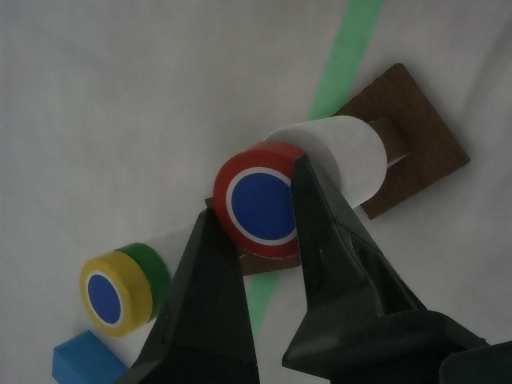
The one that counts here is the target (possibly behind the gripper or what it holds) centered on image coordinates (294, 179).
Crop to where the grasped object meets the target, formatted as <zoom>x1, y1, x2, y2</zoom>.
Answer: <zoom>210, 90, 420, 300</zoom>
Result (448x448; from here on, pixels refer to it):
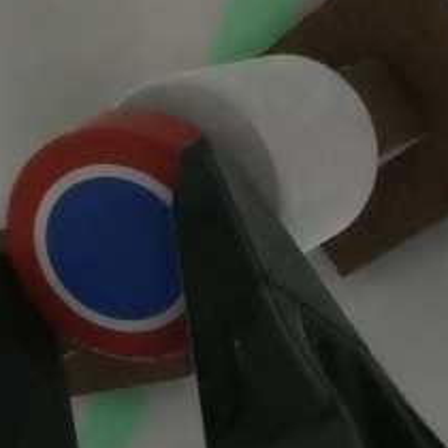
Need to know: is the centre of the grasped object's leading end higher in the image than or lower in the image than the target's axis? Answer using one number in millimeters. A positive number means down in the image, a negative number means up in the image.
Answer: +2.3
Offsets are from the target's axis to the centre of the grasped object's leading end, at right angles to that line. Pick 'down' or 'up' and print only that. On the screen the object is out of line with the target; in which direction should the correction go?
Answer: up
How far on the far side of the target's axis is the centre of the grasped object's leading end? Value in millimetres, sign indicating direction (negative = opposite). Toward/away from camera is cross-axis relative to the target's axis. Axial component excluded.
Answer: +4.2
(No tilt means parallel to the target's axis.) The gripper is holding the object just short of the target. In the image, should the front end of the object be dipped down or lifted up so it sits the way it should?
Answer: down
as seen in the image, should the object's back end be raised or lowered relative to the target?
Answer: it should be raised.
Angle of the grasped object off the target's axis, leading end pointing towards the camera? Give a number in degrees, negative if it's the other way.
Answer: -9
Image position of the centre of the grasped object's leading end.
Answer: (144,220)
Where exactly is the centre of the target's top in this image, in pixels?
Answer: (179,191)
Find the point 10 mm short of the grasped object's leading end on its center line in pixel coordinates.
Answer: (122,243)
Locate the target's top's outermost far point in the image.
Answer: (96,225)
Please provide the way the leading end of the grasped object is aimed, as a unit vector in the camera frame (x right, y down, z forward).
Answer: [0.38, -0.37, 0.85]
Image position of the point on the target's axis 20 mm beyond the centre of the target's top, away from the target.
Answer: (113,217)
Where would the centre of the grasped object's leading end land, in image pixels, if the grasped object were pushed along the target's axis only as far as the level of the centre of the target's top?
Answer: (166,211)
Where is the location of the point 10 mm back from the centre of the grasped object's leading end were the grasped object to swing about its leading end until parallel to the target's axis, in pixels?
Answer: (110,234)
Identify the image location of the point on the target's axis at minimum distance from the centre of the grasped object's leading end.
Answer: (157,200)
